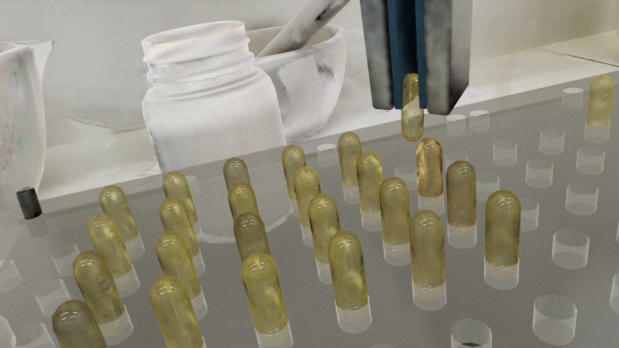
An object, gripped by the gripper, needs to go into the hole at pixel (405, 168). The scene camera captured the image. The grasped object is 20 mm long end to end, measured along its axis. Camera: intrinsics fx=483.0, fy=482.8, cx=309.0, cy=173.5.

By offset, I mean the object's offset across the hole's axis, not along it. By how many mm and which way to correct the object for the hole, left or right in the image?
2.2 mm left

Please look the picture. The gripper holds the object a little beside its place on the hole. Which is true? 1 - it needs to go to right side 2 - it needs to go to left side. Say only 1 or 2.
2

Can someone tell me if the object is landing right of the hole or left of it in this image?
It's landing right of it.

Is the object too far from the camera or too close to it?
Too far from the camera, by 4.9 mm.

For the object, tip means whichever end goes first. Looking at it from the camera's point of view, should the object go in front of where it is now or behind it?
front

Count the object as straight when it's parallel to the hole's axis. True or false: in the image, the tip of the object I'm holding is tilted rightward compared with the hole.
False
